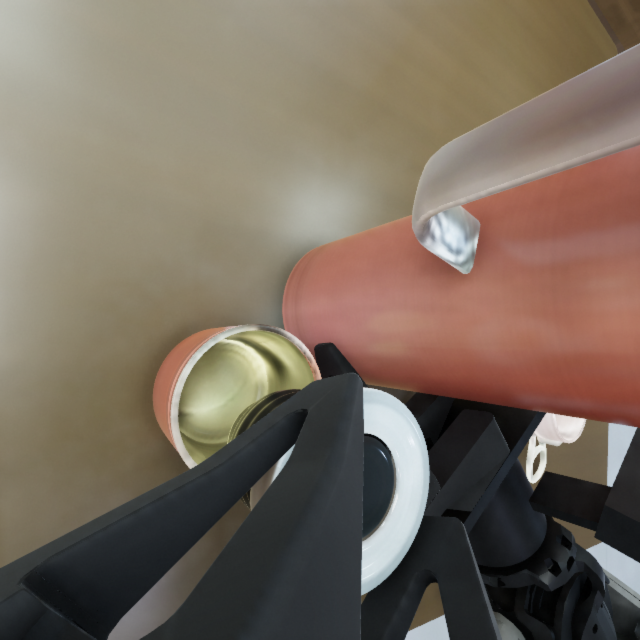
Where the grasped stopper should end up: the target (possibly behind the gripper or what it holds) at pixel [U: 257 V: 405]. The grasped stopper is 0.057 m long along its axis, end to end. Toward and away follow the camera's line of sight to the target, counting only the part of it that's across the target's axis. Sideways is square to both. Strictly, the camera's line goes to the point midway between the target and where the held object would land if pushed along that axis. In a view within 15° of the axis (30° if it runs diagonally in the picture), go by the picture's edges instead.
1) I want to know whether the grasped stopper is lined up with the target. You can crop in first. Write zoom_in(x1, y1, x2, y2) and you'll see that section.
zoom_in(130, 300, 460, 630)
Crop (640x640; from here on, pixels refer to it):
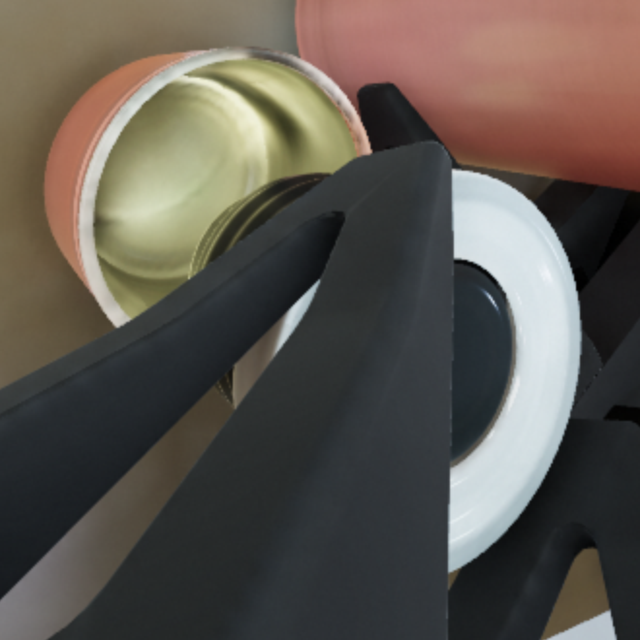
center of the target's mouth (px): (246, 203)
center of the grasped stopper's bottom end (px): (266, 270)
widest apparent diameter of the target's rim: 305 px
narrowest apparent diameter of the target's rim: 262 px
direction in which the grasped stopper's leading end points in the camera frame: [-0.55, 0.05, 0.83]
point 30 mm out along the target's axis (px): (320, 233)
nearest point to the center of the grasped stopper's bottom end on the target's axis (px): (256, 207)
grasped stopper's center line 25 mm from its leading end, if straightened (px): (331, 307)
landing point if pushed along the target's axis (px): (256, 264)
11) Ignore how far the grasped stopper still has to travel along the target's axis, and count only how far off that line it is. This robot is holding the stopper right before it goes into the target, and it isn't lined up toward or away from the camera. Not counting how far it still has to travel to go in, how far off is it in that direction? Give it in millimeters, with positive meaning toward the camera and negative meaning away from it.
-8 mm
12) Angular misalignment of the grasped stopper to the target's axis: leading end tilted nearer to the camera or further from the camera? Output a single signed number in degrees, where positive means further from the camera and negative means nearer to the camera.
1
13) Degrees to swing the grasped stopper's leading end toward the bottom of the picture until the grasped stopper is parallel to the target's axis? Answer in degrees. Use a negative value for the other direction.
-1
